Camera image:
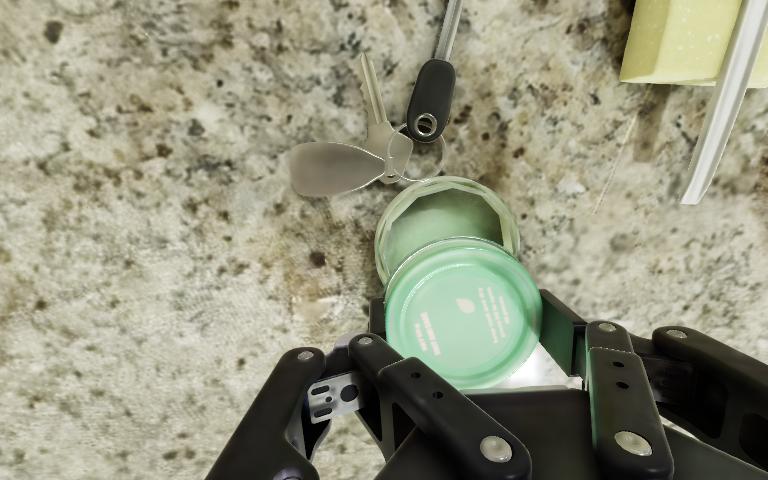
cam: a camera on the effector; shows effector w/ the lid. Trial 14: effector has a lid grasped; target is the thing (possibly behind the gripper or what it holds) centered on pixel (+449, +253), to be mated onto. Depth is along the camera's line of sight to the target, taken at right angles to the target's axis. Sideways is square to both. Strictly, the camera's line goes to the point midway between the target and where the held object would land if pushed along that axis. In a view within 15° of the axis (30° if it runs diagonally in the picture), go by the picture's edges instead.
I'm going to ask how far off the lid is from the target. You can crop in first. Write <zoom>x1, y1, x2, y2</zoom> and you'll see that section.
<zoom>280, 80, 620, 420</zoom>
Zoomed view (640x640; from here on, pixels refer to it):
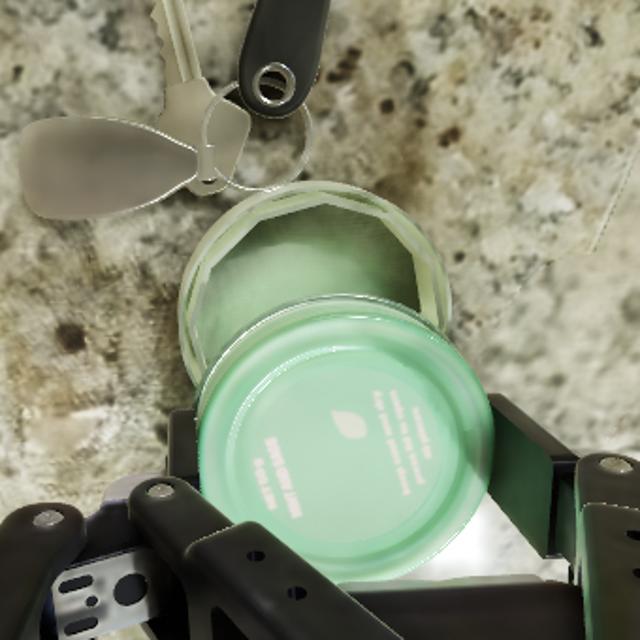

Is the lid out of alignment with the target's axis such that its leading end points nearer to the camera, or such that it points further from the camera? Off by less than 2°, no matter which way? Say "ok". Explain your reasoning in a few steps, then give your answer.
Leading end at [333, 432]
10 mm back along its center line: [342, 450]
If it were straight, that would be at [344, 453]
The difference has a component of 3.5 px nearer to the camera
At about 3.67 px/mm, that's 3.5 / 3.67 = 1.0 mm
Its back end leans asin(1.0 / 10) = 6° that way, so its leading end points further from the camera
So: further

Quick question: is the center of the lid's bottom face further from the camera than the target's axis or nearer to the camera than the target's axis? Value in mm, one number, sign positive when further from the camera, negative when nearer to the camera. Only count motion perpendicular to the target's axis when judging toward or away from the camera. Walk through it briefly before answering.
Leading end at [333, 432], target at [318, 326]
Gap along the axis ≈ 3.8 mm
Pushed straight on, it lands at [329, 425]
Its miss has a component of 91.6 px further from the camera
Scale that way ≈ 3.59 px/mm
Offset = 91.6 / 3.59 = 25.5 mm
So: 25.5
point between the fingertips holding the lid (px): [328, 426]
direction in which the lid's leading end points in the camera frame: [-0.01, -0.23, 0.97]
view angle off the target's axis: 24°
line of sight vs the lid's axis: 27°
